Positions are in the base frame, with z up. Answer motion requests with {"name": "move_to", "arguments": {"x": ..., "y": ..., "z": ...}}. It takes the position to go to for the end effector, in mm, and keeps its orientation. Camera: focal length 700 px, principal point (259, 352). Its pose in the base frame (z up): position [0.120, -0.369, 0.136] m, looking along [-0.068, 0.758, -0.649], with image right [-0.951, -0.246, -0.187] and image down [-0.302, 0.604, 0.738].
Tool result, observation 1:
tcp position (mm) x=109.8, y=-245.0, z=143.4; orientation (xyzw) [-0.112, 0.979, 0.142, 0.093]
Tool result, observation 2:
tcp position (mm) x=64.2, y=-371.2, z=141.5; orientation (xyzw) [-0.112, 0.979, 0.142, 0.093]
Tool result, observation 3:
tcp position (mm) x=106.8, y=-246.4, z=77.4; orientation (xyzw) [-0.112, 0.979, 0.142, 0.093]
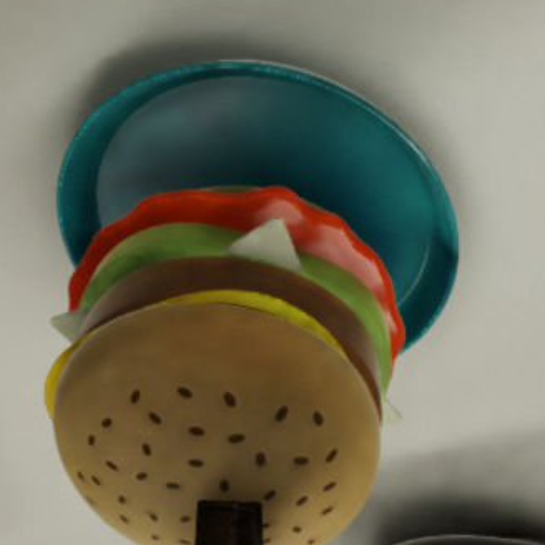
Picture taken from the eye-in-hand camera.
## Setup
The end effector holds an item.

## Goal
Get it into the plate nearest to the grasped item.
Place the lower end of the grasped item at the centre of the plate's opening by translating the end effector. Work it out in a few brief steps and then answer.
Now at x=106.8, y=-246.4, z=77.4
Move by x=2.6, y=-9.9, z=-7.4
x: 106.8 + 2.6 = 109.4
y: -246.4 - 9.9 = -256.3
z: 77.4 - 7.4 = 70.0
=> {"name": "move_to", "arguments": {"x": 109.4, "y": -256.3, "z": 70.0}}
